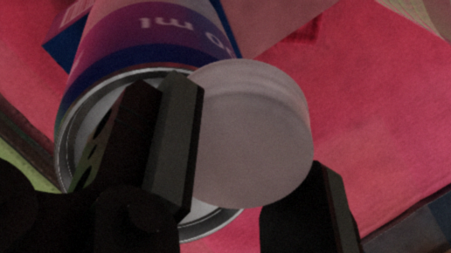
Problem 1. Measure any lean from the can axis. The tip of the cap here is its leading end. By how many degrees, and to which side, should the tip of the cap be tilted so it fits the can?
10° to the left
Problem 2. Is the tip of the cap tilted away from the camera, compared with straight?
No
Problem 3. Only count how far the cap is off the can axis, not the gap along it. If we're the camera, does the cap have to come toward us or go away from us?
away from us
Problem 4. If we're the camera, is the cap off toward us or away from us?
toward us
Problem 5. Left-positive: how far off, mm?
-19.6 mm
